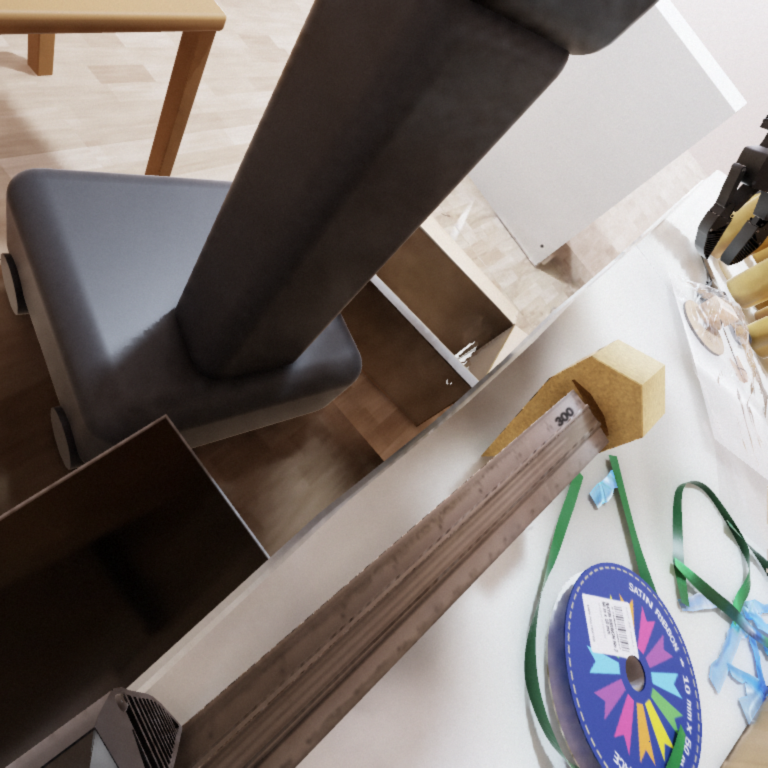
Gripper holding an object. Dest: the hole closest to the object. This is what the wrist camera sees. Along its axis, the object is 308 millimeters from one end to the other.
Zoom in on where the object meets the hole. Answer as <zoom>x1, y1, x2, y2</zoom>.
<zoom>400, 340, 650, 590</zoom>
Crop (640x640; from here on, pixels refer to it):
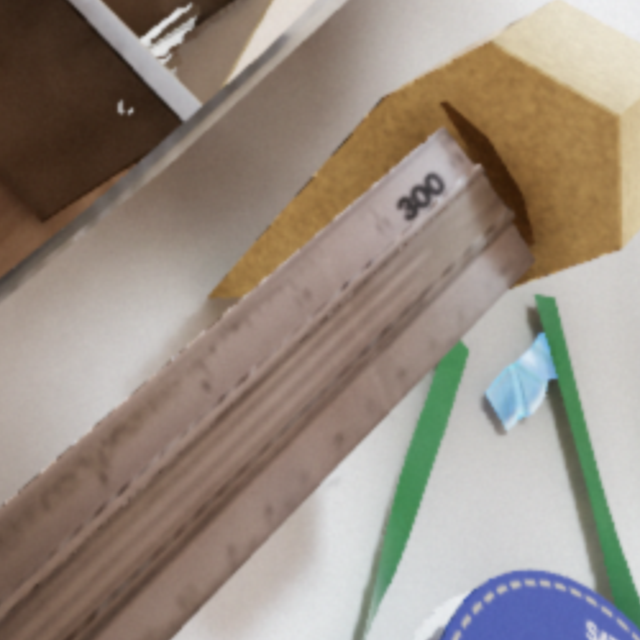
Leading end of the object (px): (492, 192)
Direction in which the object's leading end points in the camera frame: [0.73, -0.46, 0.51]
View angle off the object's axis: 43°
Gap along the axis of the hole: 5 mm
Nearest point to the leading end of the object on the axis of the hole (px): (485, 178)
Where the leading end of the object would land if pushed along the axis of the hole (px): (501, 184)
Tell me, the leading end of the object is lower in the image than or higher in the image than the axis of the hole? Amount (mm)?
Lower, 2 mm
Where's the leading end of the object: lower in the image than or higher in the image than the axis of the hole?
Lower
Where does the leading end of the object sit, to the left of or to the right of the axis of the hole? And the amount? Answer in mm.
Right, 2 mm
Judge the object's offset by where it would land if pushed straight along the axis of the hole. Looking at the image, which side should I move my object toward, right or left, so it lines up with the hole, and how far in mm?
Left, 2 mm
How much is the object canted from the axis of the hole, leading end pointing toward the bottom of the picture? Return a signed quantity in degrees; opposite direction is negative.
-13
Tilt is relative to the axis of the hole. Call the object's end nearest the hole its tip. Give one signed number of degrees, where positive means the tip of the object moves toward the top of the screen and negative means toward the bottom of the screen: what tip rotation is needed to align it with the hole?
-13
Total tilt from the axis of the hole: 14°
